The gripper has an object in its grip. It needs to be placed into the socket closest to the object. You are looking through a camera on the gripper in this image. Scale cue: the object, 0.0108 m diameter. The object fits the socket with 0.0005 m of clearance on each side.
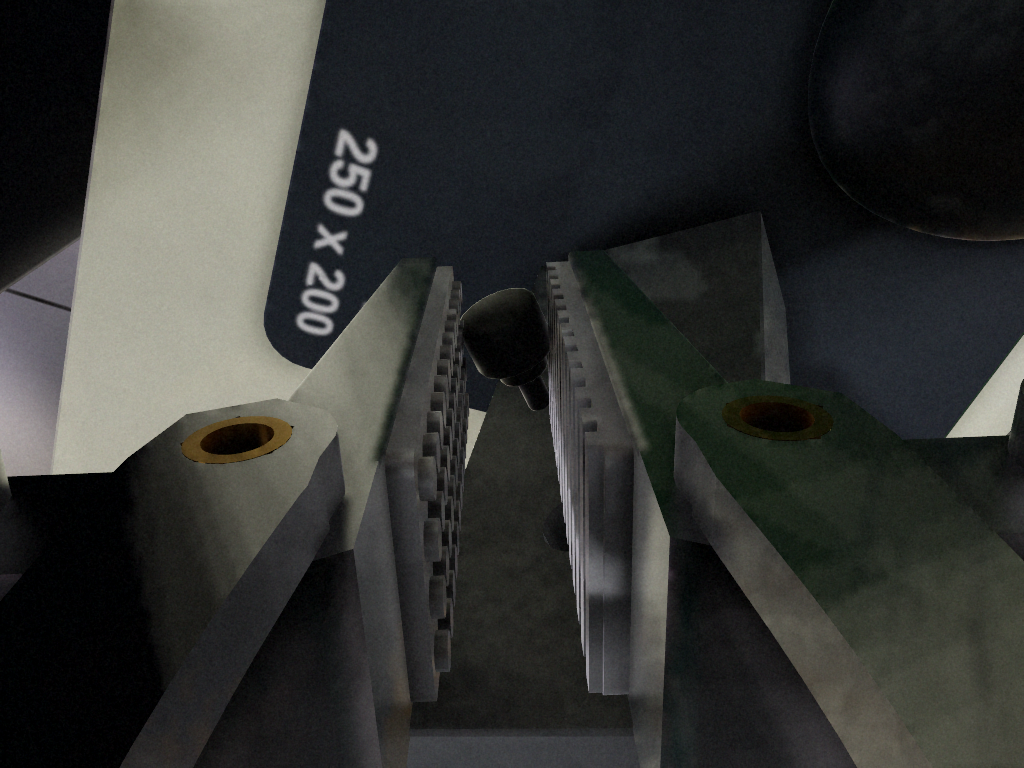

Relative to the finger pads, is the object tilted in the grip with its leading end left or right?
Right

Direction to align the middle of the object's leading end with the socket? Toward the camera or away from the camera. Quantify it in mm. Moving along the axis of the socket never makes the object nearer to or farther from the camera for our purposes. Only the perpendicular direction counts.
Away, 2.9 mm

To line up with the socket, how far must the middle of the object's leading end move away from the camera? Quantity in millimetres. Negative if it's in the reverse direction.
2.9
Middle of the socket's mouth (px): (577, 522)
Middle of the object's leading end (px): (541, 404)
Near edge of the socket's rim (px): (589, 546)
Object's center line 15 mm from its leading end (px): (498, 317)
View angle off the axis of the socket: 48 deg
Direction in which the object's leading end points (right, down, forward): [0.39, 0.76, 0.53]
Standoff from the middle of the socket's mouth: 24.9 mm
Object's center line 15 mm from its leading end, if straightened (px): (498, 316)
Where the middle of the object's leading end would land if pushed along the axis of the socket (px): (599, 525)
